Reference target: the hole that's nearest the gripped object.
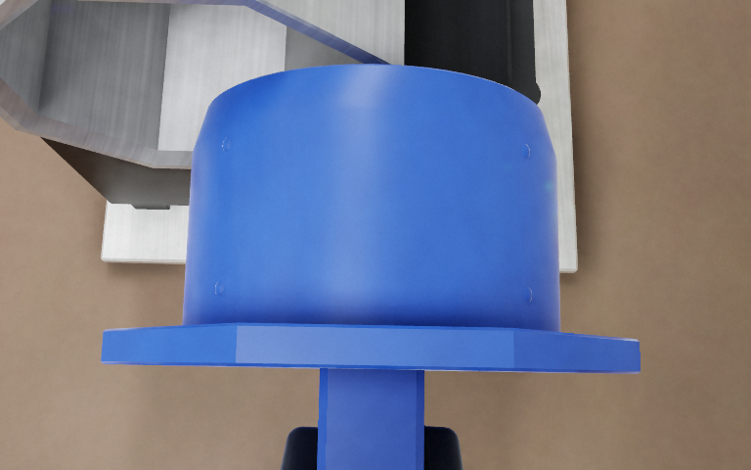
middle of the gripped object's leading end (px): (375, 126)
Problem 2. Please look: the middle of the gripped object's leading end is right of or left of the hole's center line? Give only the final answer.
right
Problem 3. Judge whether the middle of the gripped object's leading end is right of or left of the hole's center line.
right
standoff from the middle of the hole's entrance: 2.7 mm
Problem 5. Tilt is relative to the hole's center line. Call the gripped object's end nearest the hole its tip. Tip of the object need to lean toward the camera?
No
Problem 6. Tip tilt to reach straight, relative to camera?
4° away from the camera.
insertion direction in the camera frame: [0.02, -0.97, 0.24]
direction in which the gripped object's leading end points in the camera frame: [0.02, -0.99, 0.17]
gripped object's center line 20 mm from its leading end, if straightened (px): (372, 268)
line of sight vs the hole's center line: 68 degrees
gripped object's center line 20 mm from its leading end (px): (372, 270)
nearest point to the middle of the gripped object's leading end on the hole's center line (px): (187, 122)
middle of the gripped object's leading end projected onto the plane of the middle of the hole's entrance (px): (375, 107)
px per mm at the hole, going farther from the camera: 2.9
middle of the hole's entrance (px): (189, 104)
